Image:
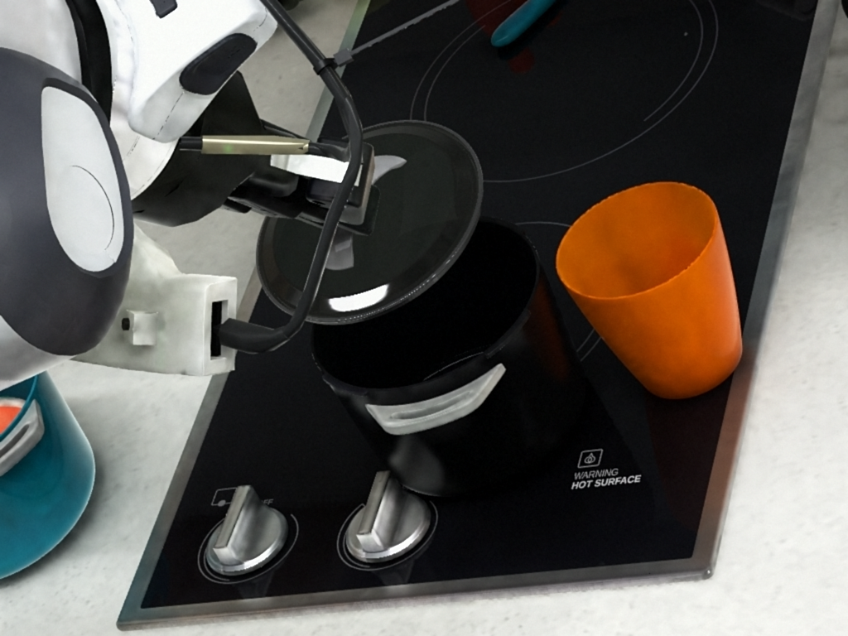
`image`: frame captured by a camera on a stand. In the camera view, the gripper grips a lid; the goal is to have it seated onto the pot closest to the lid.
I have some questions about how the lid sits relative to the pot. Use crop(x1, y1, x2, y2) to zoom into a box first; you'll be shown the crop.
crop(200, 40, 650, 490)
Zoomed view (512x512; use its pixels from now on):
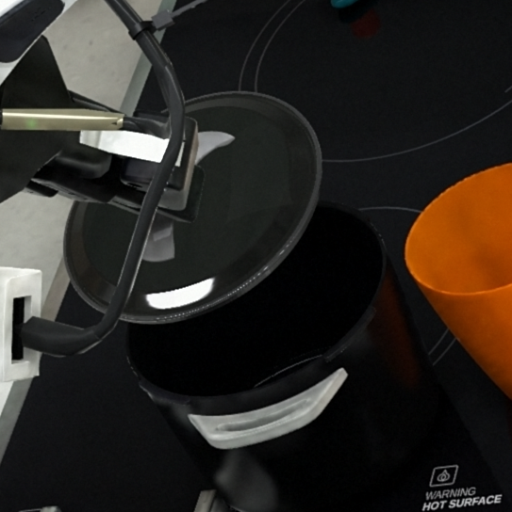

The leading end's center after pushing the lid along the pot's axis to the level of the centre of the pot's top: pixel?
(246, 309)

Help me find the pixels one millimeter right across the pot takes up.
2.5

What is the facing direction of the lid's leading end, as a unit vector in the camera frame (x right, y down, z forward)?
[0.42, 0.58, 0.70]

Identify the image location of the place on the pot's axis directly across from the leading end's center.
(203, 200)

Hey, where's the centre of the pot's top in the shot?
(254, 298)

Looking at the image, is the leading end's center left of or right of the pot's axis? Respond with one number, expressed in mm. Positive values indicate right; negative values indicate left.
-4.7

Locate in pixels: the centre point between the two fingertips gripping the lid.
(175, 194)

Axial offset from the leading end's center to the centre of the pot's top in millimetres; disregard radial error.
54.5 mm

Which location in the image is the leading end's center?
(195, 210)

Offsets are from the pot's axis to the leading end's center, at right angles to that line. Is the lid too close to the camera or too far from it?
Too close

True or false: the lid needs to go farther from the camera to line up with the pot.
True

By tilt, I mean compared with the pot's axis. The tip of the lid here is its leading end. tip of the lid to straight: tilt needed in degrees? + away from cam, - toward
-8°

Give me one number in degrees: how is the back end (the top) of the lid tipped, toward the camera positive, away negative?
+8°
